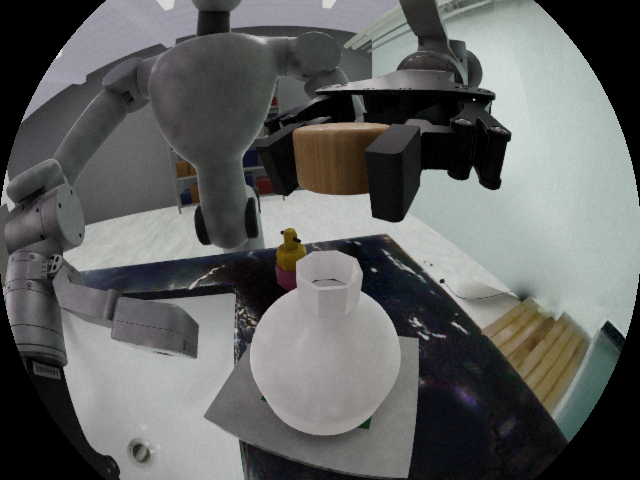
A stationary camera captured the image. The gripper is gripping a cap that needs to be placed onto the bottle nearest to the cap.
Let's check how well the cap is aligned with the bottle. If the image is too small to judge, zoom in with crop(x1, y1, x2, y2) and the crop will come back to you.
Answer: crop(180, 80, 480, 380)
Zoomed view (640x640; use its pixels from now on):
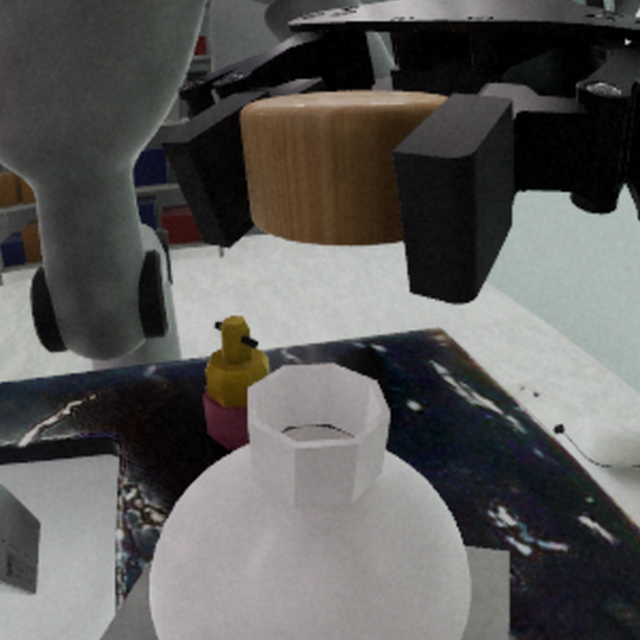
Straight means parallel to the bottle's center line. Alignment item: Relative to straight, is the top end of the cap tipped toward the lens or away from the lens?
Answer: The top end is tipped 4.6° toward the lens.
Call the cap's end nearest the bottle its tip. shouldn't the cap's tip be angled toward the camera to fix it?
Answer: yes
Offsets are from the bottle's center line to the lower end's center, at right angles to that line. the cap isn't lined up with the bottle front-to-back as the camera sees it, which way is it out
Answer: back, away from the camera
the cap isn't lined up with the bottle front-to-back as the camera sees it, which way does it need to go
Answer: forward, toward the camera
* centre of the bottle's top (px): (316, 400)
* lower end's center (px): (353, 209)
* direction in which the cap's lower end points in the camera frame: [0.07, 0.83, 0.55]
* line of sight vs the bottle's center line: 53.9 deg
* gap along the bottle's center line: 30.5 mm
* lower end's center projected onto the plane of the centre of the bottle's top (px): (344, 383)
